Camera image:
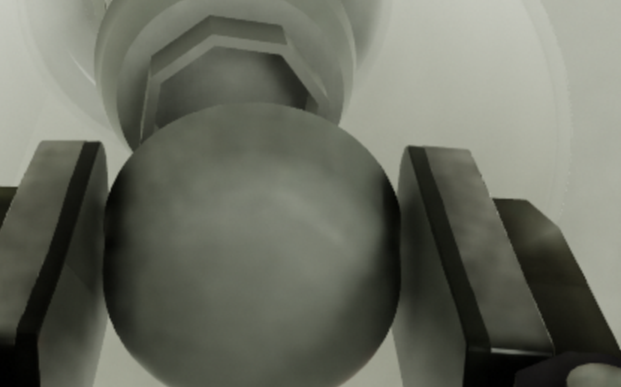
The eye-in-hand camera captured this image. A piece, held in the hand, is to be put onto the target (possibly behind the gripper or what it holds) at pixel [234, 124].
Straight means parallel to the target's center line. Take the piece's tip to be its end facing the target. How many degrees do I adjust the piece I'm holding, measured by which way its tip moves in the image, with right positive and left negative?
-5°
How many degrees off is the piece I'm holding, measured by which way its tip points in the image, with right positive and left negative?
5°
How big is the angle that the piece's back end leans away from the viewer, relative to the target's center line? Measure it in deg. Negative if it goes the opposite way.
1
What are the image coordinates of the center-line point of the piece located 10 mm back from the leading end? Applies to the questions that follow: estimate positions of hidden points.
(250, 293)
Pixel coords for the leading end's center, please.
(251, 239)
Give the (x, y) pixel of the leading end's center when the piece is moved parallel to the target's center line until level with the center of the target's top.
(233, 125)
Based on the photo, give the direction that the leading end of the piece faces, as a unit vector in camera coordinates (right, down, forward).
[0.03, -0.40, 0.92]
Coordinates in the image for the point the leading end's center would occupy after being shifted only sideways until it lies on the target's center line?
(252, 238)
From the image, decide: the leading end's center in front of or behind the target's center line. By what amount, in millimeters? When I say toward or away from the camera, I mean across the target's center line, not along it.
0.0 mm
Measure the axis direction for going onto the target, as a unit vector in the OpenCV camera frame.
[-0.06, -0.36, 0.93]
